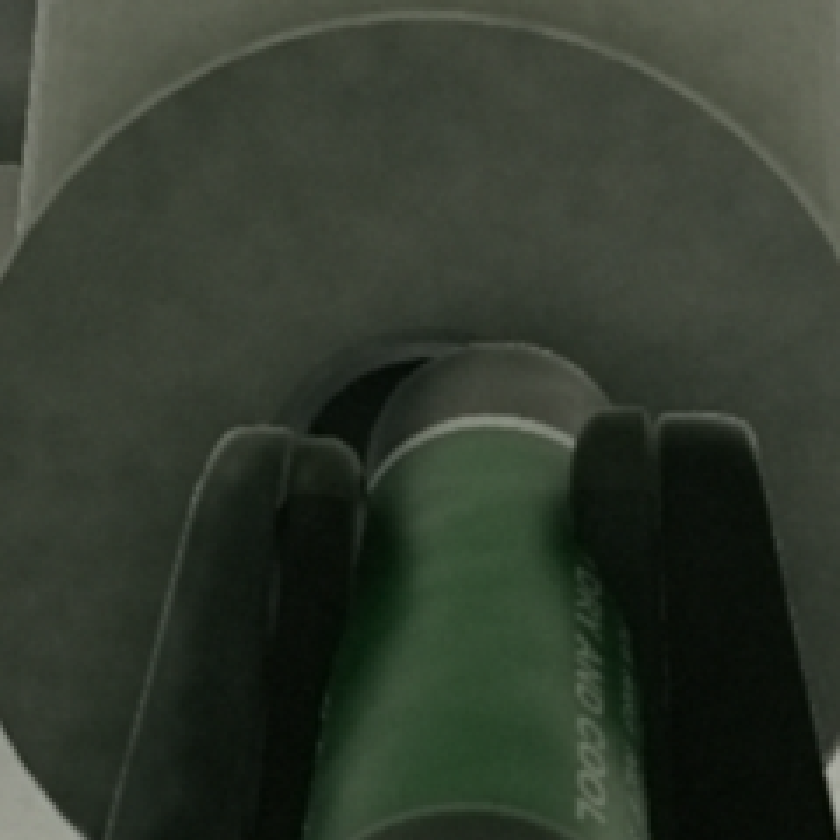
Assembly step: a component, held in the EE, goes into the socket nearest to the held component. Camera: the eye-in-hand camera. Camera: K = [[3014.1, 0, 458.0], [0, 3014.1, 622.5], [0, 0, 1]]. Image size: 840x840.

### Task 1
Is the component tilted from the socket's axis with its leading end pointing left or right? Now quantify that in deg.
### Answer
1° right
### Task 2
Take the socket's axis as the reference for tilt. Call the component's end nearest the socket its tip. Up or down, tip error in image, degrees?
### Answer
Up 23°
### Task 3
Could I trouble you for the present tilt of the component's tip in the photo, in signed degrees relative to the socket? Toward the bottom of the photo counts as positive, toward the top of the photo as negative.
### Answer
-23°
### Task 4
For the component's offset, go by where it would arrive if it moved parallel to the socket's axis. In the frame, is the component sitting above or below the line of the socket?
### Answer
Above
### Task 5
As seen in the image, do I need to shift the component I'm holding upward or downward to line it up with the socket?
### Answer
downward
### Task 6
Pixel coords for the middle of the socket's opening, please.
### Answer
[424, 498]
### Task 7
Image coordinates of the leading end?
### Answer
[499, 447]
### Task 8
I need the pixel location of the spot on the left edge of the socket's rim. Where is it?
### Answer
[267, 498]
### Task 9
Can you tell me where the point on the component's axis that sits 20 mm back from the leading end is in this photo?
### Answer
[486, 666]
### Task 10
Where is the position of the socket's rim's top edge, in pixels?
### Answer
[424, 341]
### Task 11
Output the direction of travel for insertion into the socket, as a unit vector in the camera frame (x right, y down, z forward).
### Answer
[0.02, -0.03, 1.00]
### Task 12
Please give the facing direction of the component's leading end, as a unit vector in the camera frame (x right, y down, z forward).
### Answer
[0.03, -0.42, 0.91]
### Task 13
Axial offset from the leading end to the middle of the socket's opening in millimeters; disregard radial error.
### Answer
Can't tell exactly when looking along the axis: roughly 10 to 24 mm. A look from the side would settle it.
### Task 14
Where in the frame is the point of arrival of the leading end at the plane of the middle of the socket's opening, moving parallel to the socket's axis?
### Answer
[503, 458]
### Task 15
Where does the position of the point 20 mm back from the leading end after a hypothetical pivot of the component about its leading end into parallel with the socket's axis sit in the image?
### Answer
[493, 430]
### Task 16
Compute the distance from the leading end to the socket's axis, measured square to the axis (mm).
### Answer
4.0
